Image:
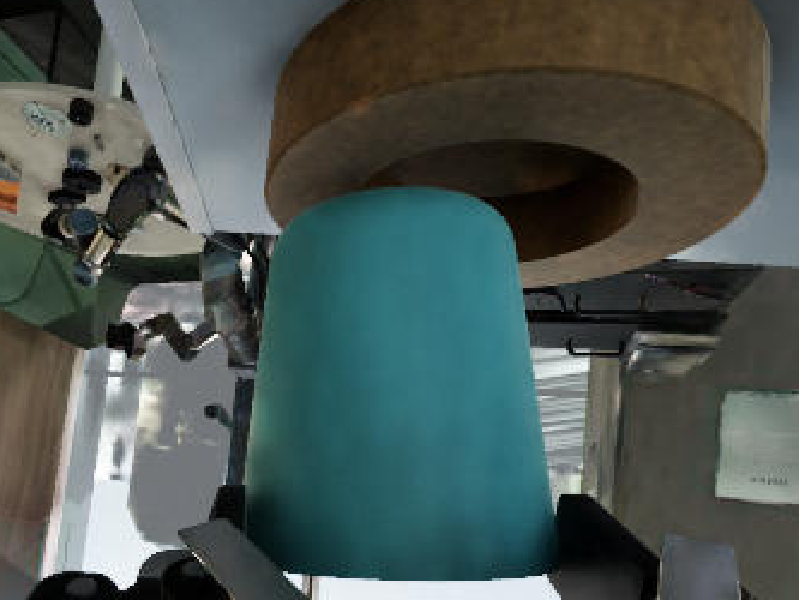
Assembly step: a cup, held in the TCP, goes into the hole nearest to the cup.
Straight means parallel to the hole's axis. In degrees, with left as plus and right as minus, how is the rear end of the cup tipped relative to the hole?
-5.4°

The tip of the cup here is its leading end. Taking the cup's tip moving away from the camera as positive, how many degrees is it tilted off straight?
-4.7°

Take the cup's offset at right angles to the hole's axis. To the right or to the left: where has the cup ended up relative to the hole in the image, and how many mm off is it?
To the left, 23.7 mm

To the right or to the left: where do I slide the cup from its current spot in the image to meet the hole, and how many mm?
To the right, 23.7 mm
